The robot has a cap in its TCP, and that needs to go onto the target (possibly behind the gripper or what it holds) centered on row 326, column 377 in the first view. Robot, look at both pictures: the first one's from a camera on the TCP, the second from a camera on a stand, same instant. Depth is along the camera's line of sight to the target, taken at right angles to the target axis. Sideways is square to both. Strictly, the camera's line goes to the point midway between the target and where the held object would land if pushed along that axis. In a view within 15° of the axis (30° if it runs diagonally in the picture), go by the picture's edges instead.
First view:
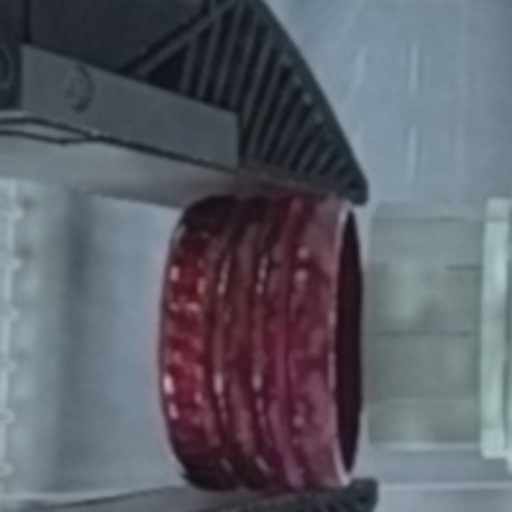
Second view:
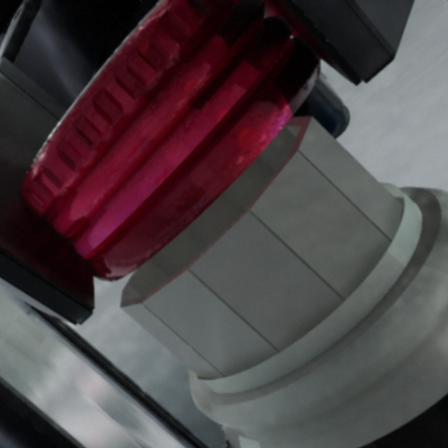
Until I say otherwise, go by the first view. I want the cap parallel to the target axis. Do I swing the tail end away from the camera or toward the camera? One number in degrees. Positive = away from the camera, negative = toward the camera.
1
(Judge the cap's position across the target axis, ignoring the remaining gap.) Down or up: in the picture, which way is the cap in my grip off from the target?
down
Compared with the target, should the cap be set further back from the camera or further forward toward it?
Further back
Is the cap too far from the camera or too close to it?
Too close to the camera, by 3 mm.
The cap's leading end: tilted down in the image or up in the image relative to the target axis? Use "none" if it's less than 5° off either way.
none
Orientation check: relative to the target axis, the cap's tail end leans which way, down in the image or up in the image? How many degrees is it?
down, 1°
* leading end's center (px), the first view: (352, 341)
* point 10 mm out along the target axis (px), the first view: (297, 326)
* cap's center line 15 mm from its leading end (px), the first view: (227, 343)
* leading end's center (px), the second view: (201, 186)
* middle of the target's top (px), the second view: (202, 216)
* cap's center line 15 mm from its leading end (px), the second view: (124, 110)
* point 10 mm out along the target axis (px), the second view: (149, 167)
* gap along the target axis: 0.003 m
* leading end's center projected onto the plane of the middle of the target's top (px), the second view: (214, 198)
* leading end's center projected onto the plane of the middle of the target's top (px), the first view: (374, 341)
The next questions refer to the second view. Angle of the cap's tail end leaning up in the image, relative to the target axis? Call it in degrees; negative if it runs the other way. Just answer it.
1
